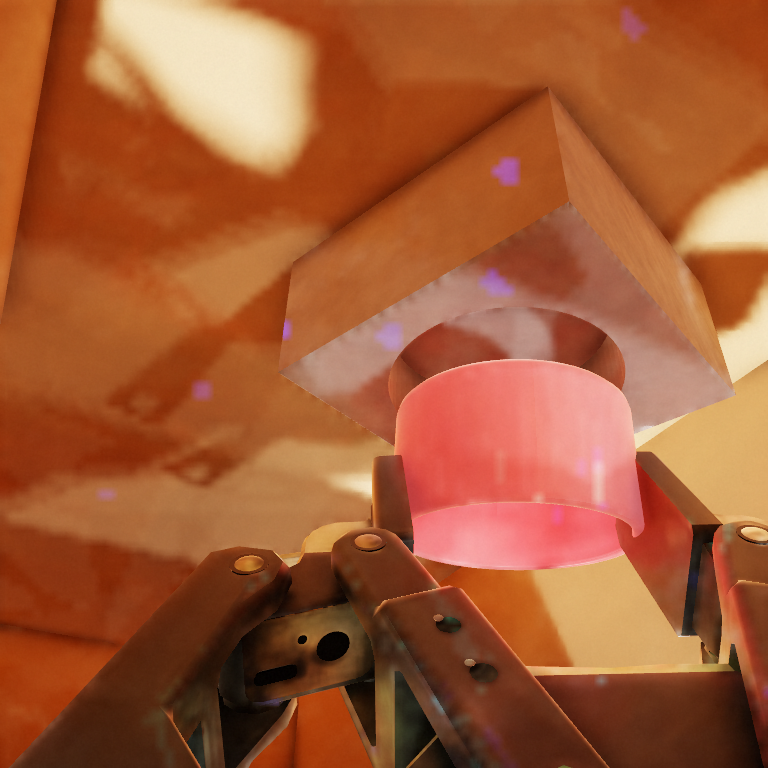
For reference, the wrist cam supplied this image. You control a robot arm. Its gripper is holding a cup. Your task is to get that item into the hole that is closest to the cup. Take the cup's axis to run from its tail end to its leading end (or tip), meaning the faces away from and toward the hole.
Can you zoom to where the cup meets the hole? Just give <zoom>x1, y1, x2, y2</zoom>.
<zoom>280, 230, 700, 650</zoom>
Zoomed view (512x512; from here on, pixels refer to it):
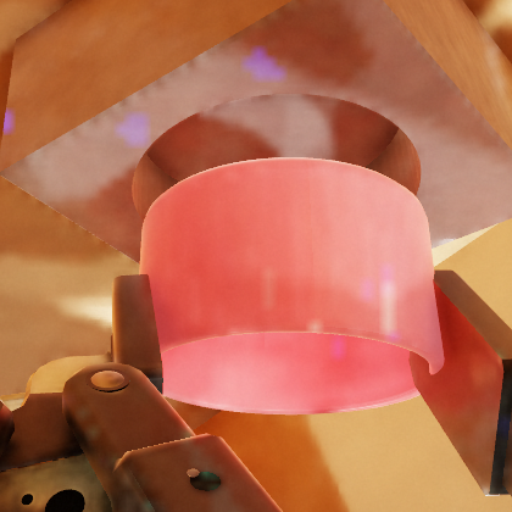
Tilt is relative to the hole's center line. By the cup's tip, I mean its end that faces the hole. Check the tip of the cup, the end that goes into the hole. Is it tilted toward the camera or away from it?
Toward the camera
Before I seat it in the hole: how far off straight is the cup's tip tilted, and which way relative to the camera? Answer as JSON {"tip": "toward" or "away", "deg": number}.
{"tip": "toward", "deg": 10}
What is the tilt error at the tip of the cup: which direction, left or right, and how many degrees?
Right, 3°
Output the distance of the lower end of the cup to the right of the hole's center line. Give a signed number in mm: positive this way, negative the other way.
0.9
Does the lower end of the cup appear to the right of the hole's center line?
yes
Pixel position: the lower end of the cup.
(281, 217)
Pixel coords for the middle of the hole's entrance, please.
(274, 191)
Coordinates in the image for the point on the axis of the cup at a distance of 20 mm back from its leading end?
(284, 317)
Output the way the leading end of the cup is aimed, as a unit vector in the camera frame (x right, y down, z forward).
[0.05, -0.89, 0.46]
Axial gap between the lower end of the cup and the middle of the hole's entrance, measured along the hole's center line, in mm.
6.6 mm
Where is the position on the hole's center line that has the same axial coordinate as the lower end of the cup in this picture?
(276, 218)
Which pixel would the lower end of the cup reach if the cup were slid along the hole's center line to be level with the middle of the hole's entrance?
(278, 189)
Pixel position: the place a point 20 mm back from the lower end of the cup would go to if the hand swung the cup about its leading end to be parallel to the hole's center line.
(290, 309)
